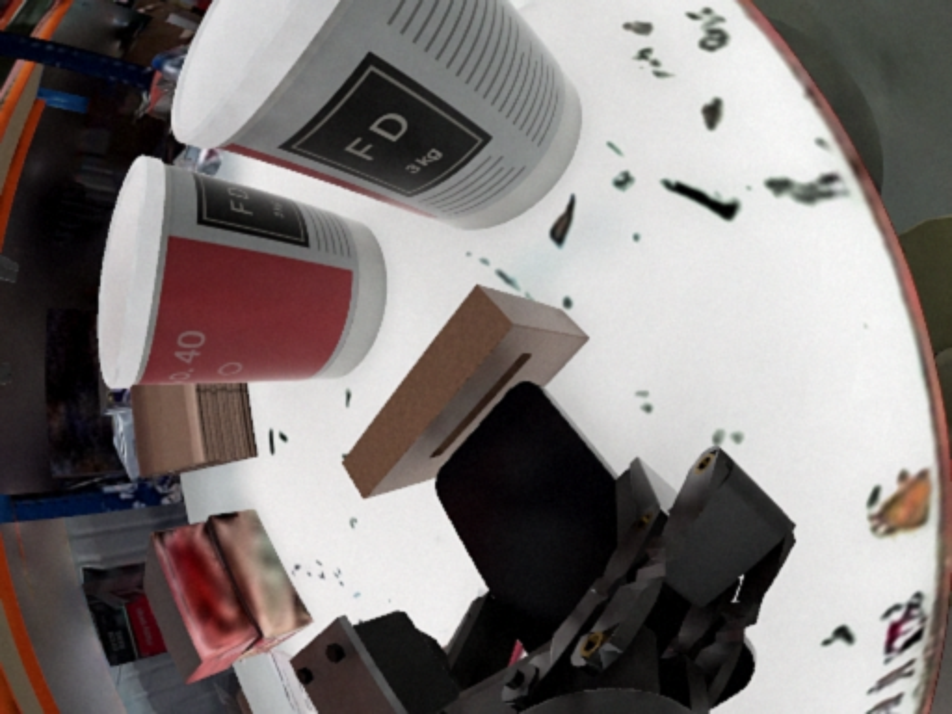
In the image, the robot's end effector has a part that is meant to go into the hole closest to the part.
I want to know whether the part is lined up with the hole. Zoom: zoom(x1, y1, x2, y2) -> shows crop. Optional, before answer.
zoom(360, 280, 780, 700)
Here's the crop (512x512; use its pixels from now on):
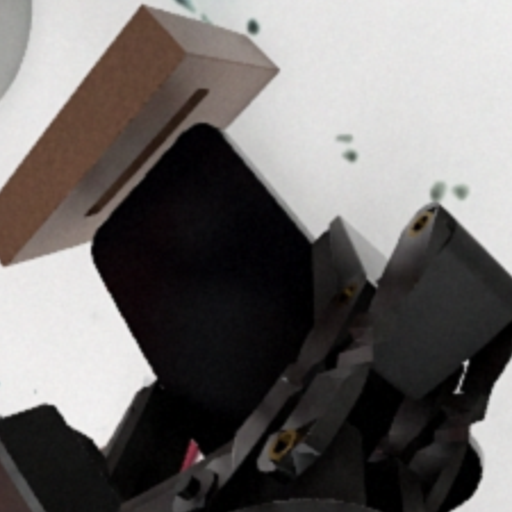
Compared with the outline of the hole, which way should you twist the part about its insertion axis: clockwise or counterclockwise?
Twist it counterclockwise.
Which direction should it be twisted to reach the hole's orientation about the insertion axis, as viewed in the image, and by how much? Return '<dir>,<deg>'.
counterclockwise,5
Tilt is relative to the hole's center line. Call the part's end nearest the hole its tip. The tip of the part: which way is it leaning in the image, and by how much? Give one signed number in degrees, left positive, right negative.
-4°
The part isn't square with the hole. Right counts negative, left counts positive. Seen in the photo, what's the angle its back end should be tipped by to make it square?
-4°
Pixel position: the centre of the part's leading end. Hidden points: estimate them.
(144, 182)
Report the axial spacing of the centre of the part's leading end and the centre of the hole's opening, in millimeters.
8.9 mm
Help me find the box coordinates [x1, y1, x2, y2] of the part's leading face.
[93, 123, 199, 234]
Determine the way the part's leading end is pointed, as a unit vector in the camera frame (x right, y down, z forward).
[-0.45, -0.61, 0.65]
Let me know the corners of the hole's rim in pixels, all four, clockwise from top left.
(198, 88), (211, 89), (98, 213), (81, 217)
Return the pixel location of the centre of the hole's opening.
(143, 157)
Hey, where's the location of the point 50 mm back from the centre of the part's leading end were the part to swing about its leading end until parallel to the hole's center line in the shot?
(222, 282)
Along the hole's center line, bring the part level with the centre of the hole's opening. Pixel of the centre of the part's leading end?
(132, 166)
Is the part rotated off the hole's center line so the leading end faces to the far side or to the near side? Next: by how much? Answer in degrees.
far side, 16 deg
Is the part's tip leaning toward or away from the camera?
It's leaning away from the camera.
